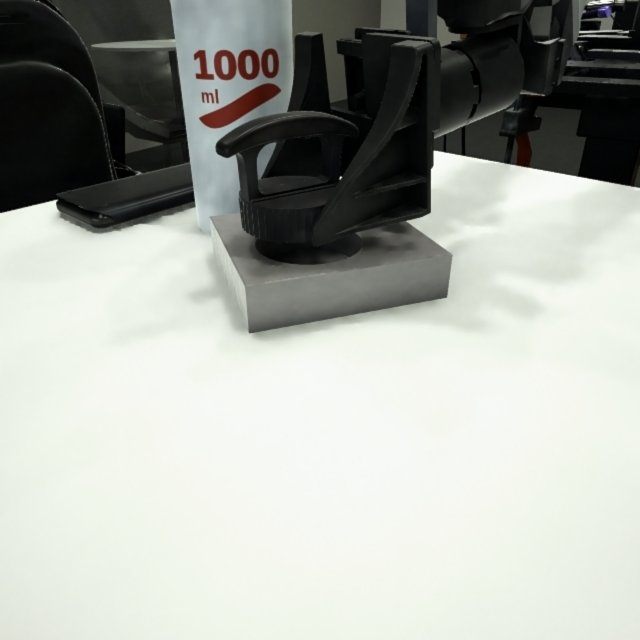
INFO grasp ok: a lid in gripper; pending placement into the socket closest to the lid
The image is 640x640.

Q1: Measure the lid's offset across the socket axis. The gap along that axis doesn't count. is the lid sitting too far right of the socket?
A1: no

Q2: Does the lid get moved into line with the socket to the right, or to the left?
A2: right

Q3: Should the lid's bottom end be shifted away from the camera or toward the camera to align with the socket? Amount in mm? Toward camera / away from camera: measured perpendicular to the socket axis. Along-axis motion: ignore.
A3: Away, 2.2 mm
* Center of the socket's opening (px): (309, 242)
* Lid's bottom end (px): (293, 223)
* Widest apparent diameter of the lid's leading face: 102 px
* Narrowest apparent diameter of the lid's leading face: 37 px
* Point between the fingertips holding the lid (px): (282, 220)
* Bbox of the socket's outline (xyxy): [255, 223, 362, 264]
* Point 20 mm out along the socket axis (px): (308, 214)
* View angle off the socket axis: 67.8°
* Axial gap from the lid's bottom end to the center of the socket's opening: 14.8 mm
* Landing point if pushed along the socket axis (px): (293, 243)
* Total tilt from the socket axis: 0.7°
